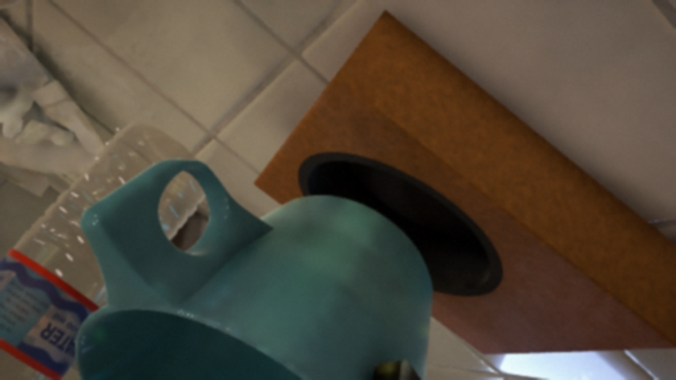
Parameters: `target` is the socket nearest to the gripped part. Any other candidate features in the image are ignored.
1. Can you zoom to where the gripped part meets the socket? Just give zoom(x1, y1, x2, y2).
zoom(210, 20, 570, 380)
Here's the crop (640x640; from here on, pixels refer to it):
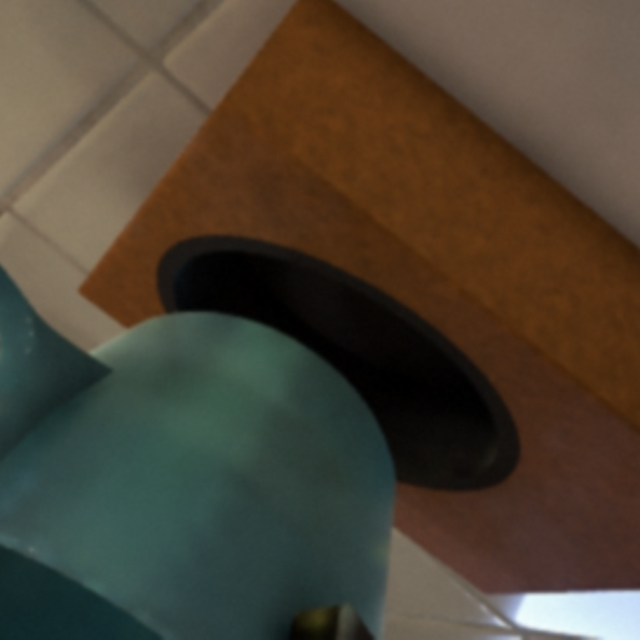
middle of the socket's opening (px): (326, 373)
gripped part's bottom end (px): (242, 441)
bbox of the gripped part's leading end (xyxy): [104, 307, 396, 559]
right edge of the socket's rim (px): (484, 469)
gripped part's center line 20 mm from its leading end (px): (197, 512)
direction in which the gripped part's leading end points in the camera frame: [0.41, -0.53, 0.74]
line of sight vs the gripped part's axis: 48.0°
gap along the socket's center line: 22.9 mm
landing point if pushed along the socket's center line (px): (300, 348)

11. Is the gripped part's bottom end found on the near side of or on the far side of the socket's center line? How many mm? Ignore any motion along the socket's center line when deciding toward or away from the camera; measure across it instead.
3.7 mm to the near side

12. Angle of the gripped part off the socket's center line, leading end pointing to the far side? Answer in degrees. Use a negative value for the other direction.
23.4

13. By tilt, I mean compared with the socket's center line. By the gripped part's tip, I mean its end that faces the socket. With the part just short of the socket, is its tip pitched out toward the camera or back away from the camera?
Back away from the camera
